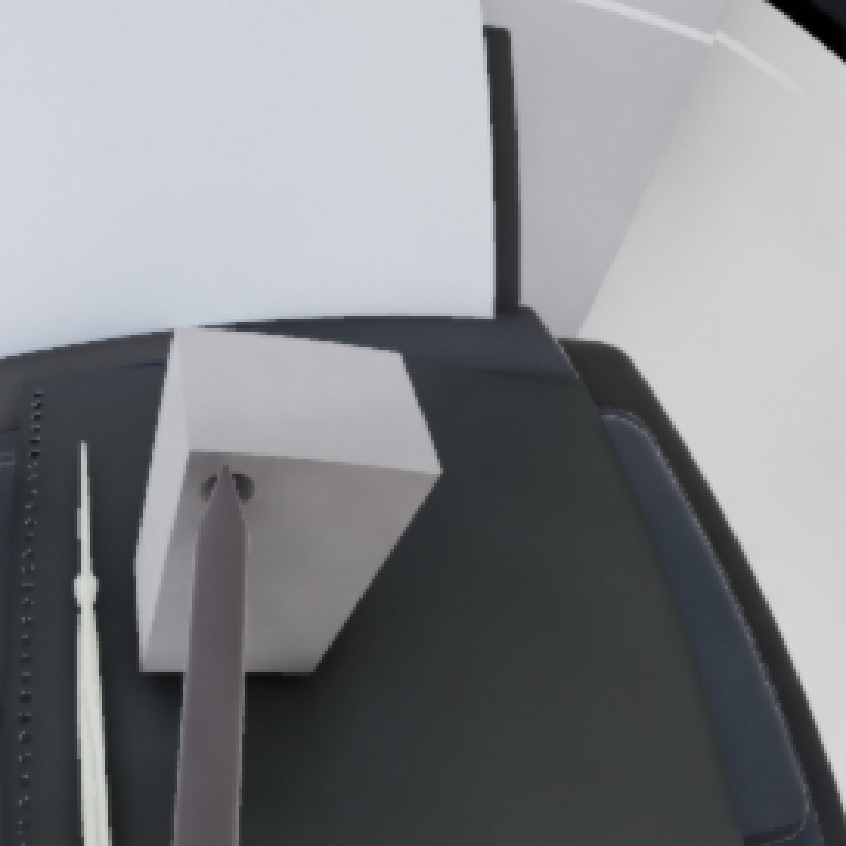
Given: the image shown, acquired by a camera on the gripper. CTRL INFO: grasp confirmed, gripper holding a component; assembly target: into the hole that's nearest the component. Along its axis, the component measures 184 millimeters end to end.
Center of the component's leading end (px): [225, 465]
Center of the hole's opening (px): [227, 490]
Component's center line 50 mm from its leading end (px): [210, 743]
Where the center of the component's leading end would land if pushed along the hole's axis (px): [224, 458]
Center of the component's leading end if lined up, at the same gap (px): [228, 497]
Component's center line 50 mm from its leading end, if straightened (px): [262, 743]
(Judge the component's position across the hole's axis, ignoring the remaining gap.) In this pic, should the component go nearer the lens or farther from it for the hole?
Farther
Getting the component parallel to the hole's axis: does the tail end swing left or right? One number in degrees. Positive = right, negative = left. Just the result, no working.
8
